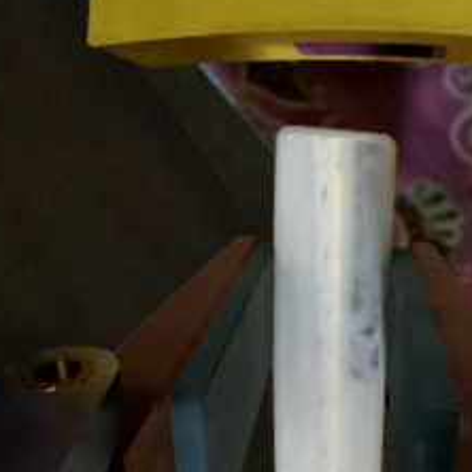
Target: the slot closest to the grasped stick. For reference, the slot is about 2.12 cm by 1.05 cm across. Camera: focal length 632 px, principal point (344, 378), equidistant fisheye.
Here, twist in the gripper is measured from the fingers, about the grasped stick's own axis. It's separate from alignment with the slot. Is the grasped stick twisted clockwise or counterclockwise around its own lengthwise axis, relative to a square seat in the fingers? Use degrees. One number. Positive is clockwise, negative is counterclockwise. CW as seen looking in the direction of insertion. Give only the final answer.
-1

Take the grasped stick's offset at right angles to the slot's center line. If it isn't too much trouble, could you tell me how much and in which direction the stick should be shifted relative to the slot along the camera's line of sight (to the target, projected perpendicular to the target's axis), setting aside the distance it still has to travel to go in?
4.7 mm away from the camera

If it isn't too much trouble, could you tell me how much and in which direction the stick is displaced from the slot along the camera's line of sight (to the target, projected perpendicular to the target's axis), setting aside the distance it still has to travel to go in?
4.7 mm toward the camera

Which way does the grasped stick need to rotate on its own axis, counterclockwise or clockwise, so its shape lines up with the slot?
Counterclockwise

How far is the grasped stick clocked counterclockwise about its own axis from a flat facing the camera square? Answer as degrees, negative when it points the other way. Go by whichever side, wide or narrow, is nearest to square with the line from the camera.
3

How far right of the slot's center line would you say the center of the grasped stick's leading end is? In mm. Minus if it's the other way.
-5.7

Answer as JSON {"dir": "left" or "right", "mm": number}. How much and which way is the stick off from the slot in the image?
{"dir": "left", "mm": 5.7}

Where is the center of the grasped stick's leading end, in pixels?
(335, 127)

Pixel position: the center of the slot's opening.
(371, 49)

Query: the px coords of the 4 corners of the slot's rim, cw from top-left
(305, 43), (433, 45), (431, 57), (315, 55)

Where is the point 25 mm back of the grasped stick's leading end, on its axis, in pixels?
(330, 274)

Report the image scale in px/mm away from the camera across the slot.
1.1

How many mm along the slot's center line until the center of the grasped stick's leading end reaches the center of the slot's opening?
14.7 mm

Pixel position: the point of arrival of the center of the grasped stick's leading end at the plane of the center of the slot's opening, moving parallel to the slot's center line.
(337, 43)

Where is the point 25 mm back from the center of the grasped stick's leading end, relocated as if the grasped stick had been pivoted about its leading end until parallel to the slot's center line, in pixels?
(331, 273)
